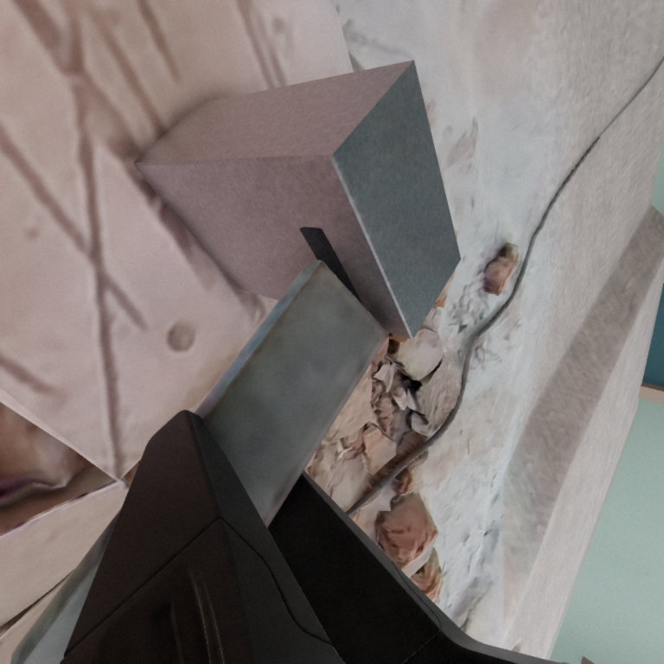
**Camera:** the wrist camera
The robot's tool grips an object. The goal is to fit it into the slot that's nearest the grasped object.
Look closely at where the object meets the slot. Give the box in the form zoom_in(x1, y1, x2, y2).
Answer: zoom_in(140, 160, 520, 540)
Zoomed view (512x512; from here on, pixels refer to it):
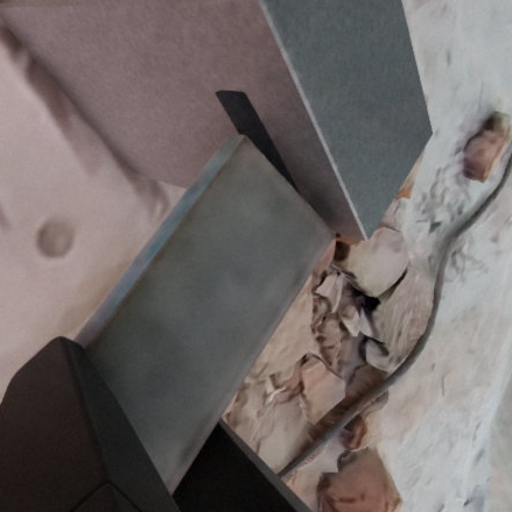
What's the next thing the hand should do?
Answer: Tilt the object's tail end 9 deg to the near side, pivoting on its leading end. Roll it 11 deg clockwise, as seen from its tail end. Shift the object 6.8 mm left. Then push it straight in.
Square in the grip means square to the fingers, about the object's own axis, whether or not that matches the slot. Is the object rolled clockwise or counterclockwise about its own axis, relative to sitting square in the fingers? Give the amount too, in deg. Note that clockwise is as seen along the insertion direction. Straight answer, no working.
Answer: counterclockwise, 10 deg
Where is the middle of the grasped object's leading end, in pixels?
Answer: [285, 185]
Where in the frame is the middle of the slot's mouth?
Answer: [264, 153]
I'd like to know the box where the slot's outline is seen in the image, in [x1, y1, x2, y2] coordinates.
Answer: [217, 90, 305, 208]
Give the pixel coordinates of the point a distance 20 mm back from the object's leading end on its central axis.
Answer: [226, 271]
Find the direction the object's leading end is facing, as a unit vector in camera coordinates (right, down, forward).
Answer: [0.55, -0.81, 0.20]
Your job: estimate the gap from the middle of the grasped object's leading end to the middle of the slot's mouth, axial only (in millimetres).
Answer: 2.8 mm
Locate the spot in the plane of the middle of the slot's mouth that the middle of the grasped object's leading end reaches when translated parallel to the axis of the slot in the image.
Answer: [292, 174]
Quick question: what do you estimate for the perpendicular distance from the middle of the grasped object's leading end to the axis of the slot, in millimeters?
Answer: 6.8 mm
